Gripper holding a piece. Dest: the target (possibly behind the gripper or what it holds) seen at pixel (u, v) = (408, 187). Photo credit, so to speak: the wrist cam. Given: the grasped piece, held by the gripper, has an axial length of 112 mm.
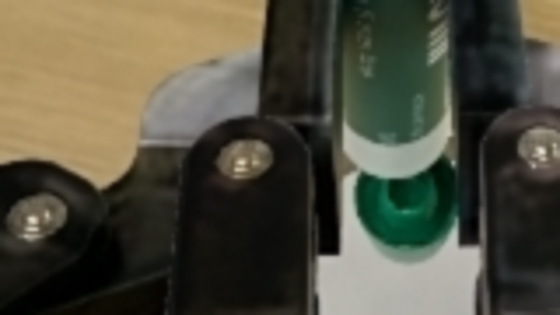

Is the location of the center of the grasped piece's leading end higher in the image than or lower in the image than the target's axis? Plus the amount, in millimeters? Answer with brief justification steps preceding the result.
Bottom at (394, 125), target at (408, 187)
Gap along the axis ≈ 14.4 mm
Pushed straight on, it lands at (395, 147)
Its miss has a component of 39.4 px up in the image
Scale that way ≈ 5.82 px/mm
Offset = 39.4 / 5.82 = 6.8 mm
Answer: 6.8 mm higher
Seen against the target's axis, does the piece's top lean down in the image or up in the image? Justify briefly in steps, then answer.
Bottom at (394, 125)
50 mm back along its center line: (391, 7)
If it were straight, that would be at (390, 23)
The difference has a component of 16.1 px up in the image
At about 7.13 px/mm, that's 16.1 / 7.13 = 2.3 mm
Its top leans asin(2.3 / 50) = 3° that way, so its bottom points down in the image
Answer: up
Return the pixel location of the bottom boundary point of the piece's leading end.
(392, 180)
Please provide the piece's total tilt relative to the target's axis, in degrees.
3
